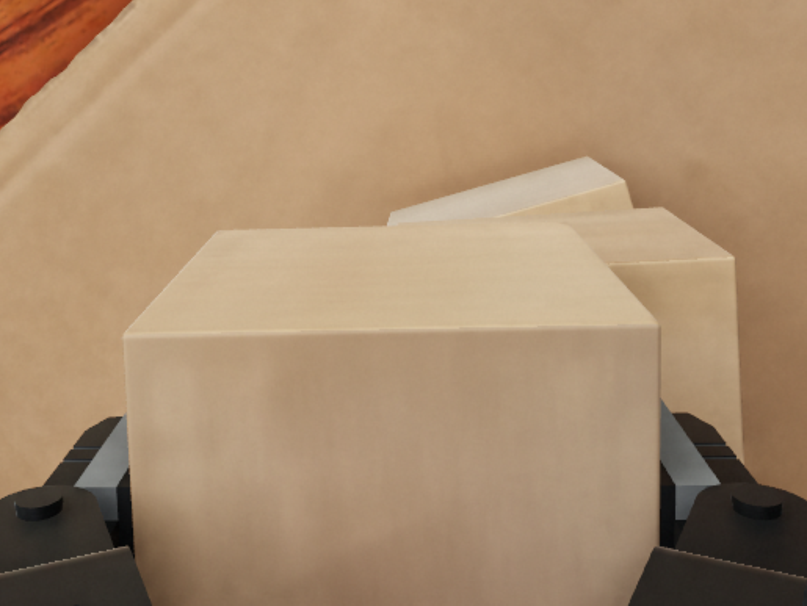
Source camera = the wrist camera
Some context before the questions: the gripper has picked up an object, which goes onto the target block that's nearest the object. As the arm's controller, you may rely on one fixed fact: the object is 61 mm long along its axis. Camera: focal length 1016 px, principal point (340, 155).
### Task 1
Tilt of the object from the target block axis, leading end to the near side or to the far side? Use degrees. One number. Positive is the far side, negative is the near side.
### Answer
-2

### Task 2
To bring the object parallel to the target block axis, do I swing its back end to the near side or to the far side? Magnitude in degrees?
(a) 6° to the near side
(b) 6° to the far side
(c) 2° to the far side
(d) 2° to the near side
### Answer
d

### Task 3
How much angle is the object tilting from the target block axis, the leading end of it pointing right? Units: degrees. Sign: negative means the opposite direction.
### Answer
-3

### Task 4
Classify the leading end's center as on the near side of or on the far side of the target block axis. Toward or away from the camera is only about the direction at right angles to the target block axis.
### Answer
Near side

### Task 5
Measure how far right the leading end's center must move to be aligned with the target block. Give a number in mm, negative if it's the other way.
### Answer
28.3

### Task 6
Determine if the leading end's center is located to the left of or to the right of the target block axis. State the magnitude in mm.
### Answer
Left, 28.3 mm

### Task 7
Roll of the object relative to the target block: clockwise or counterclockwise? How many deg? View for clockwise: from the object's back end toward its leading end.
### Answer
Clockwise, 2°
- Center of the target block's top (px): (563, 432)
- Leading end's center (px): (395, 390)
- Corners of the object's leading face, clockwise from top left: (215, 229), (568, 220), (571, 548), (231, 550)
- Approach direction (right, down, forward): [0.11, -0.09, 0.99]
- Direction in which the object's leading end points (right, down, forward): [0.05, -0.12, 0.99]
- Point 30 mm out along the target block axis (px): (586, 507)
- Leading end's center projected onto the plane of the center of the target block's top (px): (396, 383)
